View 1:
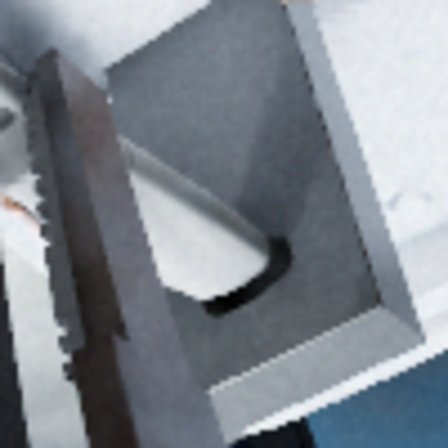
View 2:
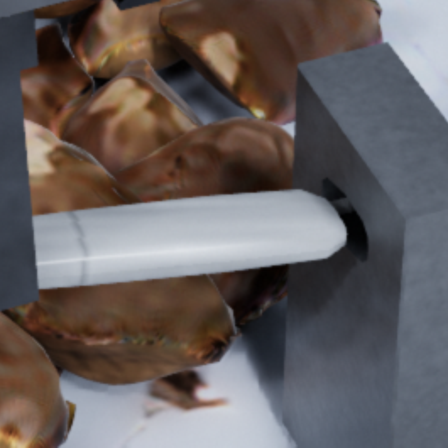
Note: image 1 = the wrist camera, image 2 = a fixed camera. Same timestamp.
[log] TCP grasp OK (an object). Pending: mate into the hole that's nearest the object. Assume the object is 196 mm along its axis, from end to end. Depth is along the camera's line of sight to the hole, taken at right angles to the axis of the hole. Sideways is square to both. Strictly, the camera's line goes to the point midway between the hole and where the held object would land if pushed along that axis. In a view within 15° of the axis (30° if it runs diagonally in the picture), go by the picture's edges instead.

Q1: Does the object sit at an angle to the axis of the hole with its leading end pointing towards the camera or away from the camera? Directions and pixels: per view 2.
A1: away
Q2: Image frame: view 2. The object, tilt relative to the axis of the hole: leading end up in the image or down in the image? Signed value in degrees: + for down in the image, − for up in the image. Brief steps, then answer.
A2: Leading end at (337, 221)
50 mm back along its center line: (111, 243)
If it were straight, that would be at (112, 279)
The difference has a component of 34.9 px up in the image
At about 4.96 px/mm, that's 34.9 / 4.96 = 7.0 mm
Its back end leans asin(7.0 / 50) = 8° that way, so its leading end points down in the image
Answer: 8
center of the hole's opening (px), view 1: (245, 275)
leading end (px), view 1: (241, 273)
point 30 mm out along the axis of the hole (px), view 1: (161, 215)
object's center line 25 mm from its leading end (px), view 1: (181, 236)
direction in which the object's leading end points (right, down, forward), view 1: [0.44, 0.35, 0.82]
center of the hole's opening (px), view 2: (344, 219)
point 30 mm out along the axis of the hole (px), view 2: (211, 254)
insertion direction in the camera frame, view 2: [0.92, -0.21, 0.32]
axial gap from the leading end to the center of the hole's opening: 1.6 mm
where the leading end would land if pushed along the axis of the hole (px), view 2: (344, 219)
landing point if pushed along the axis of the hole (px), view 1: (245, 276)
